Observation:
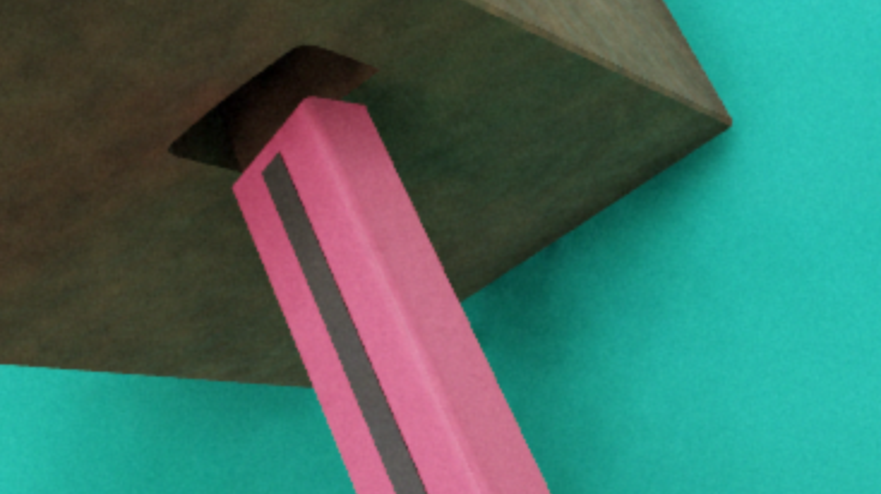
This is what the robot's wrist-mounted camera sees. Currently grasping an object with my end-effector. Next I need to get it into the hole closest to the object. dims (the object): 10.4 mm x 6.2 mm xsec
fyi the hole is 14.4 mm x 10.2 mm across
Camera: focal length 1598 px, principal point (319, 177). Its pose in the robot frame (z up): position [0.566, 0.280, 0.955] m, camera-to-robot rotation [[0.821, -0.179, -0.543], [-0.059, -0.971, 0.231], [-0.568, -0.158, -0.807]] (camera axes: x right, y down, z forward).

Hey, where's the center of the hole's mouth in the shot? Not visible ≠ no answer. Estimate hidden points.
(270, 110)

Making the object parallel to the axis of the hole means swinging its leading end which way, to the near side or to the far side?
Near side

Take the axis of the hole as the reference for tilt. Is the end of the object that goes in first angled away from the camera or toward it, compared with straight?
away

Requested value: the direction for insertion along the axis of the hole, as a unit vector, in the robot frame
[-0.38, 0.93, 0.00]

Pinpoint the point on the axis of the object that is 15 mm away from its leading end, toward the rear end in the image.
(367, 312)

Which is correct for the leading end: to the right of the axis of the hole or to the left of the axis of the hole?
Right

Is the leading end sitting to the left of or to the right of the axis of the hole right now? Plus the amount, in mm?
0.6 mm right

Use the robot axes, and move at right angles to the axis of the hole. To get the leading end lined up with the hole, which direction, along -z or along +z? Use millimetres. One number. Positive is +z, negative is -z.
1.7

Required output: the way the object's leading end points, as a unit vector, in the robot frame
[-0.43, 0.89, -0.12]

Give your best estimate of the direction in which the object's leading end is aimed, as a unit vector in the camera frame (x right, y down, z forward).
[-0.34, -0.77, 0.54]

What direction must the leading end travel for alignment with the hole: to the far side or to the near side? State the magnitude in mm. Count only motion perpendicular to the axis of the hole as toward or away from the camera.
1.6 mm to the near side

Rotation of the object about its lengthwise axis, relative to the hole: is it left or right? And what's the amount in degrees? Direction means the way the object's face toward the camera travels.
14° left

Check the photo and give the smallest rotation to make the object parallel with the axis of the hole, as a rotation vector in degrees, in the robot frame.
[6, 3, -4]

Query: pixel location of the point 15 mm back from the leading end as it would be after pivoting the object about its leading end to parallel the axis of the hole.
(371, 323)

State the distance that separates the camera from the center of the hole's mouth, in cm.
11.8 cm

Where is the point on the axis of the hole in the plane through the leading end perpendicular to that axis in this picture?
(283, 141)

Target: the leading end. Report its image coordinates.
(294, 146)

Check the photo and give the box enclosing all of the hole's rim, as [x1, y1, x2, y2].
[157, 39, 381, 173]

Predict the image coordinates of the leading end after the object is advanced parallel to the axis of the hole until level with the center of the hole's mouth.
(281, 115)

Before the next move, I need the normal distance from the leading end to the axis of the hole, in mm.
1.7
